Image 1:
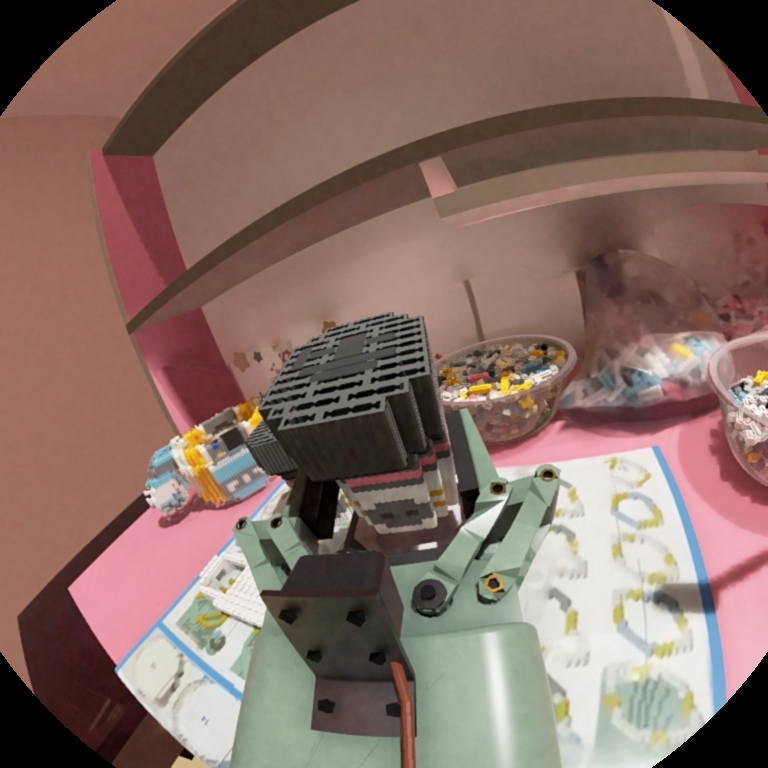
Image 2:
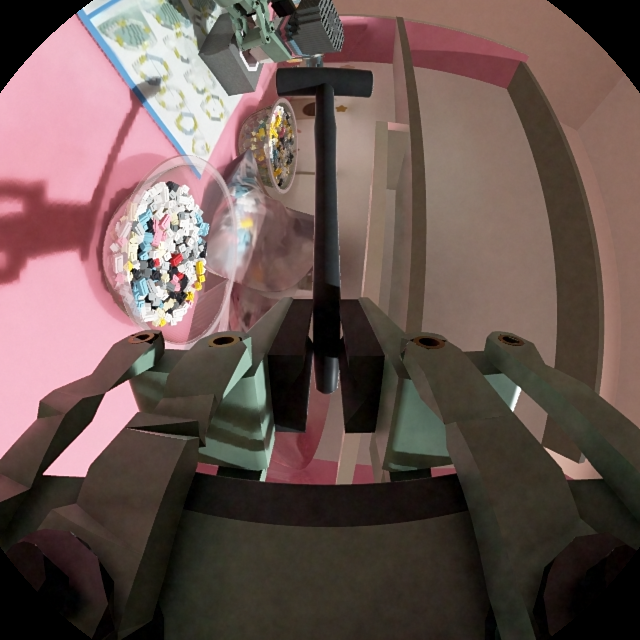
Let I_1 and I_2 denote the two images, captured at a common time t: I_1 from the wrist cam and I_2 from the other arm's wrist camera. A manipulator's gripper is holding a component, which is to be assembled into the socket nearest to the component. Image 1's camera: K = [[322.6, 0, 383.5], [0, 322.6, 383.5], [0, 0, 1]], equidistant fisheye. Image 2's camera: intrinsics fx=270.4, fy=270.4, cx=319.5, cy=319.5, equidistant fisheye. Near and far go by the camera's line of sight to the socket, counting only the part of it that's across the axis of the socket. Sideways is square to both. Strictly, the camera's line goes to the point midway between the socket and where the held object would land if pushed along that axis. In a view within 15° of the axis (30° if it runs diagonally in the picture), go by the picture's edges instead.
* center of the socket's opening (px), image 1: (414, 510)
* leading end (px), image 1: (408, 495)
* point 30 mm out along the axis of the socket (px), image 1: (400, 474)
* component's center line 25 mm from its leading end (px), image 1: (398, 469)
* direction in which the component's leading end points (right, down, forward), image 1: [0.28, 0.81, 0.52]
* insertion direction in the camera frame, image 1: [0.33, 0.89, 0.32]
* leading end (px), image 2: (260, 45)
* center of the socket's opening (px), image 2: (251, 46)
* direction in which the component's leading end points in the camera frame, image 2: [-0.92, -0.21, 0.32]
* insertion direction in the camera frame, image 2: [-0.99, -0.12, 0.13]
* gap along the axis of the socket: 12.3 mm
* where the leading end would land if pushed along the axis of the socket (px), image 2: (251, 46)
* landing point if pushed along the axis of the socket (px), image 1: (414, 509)

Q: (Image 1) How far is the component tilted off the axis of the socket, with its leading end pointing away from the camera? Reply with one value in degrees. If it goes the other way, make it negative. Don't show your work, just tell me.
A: 13

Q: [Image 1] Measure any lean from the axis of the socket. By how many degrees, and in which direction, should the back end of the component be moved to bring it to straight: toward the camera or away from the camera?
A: 13°, away from the camera

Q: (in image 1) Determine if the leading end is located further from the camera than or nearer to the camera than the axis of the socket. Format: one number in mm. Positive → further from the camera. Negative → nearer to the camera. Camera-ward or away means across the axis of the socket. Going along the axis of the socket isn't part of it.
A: 1.0

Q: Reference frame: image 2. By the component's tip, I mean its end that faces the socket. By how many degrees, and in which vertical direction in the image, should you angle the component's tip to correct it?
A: 7° up

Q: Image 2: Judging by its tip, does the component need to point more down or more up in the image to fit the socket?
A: up
